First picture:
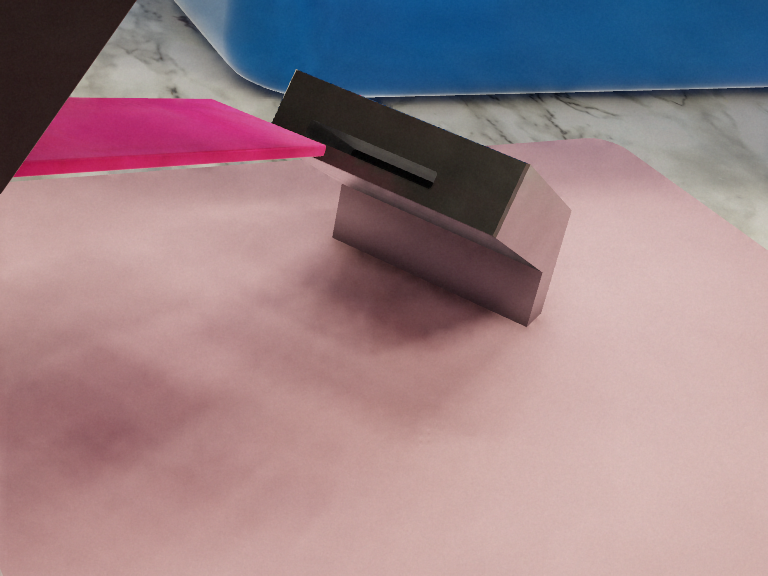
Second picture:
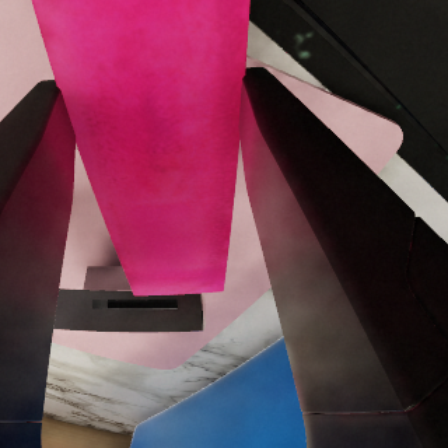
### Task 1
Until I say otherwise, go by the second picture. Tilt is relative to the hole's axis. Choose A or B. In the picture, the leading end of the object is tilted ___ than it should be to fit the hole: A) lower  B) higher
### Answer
A
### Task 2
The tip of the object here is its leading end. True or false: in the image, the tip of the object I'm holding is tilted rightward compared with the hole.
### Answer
False
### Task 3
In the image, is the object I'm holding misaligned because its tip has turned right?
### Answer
No
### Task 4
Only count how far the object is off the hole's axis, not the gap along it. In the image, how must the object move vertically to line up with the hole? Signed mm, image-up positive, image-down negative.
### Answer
-4.7 mm
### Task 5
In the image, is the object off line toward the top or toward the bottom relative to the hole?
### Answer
Toward the top
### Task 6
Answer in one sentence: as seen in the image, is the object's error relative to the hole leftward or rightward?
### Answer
Its error is rightward.
